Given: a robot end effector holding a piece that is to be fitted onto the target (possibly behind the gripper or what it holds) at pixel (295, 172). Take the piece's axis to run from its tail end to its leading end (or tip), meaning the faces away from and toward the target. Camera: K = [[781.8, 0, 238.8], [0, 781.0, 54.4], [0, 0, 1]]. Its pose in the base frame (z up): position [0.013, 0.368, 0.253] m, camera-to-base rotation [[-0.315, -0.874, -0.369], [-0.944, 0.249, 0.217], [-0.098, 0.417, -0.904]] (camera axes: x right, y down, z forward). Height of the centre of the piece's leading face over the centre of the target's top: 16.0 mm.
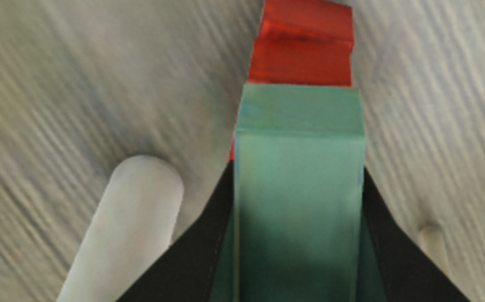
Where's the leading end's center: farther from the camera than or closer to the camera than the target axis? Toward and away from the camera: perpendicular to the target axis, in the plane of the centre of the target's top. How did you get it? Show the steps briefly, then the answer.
Leading end at [298, 187], target at [295, 172]
Gap along the axis ≈ 16.0 mm
Pushed straight on, it lands at [299, 156]
Its miss has a component of 16.9 px closer to the camera
Scale that way ≈ 2.92 px/mm
Offset = 16.9 / 2.92 = 5.8 mm
Final answer: Closer

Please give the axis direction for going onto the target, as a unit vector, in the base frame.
[0.00, 0.00, -1.00]

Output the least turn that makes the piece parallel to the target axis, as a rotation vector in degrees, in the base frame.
[-2, -4, 0]

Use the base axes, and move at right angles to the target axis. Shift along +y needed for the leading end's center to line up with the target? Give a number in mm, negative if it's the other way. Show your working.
Move right ≈ -0.9 mm, along [-0.33, -0.94, 0.00]
Move farther from the camera ≈ 5.8 mm, along [-0.94, 0.33, 0.00]
y: -0.9 × -0.94 + 5.8 × 0.33 = 2.8 mm
Final answer: +2.8

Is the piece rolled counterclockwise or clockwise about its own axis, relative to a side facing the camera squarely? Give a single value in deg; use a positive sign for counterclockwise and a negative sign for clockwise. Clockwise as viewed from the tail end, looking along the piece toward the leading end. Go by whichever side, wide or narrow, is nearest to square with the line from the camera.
0

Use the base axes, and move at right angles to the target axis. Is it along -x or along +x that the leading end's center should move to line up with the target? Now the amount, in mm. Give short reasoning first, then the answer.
Move right ≈ -0.9 mm, along [-0.33, -0.94, 0.00]
Move farther from the camera ≈ 5.8 mm, along [-0.94, 0.33, 0.00]
x: -0.9 × -0.33 + 5.8 × -0.94 = -5.2 mm
Final answer: -x, 5.2 mm

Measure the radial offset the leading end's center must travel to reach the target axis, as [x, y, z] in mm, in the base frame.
[-5.1, 2.8, 0.0]

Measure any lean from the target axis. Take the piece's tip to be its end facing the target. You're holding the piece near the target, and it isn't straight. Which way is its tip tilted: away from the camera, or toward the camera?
away

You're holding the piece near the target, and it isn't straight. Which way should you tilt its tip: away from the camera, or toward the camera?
toward

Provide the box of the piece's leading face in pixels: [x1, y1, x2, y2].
[242, 81, 359, 284]

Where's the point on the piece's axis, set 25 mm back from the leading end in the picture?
[295, 239]

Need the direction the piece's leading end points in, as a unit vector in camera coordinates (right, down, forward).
[0.09, -0.34, 0.94]

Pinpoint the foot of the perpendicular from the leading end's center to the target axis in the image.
[293, 204]
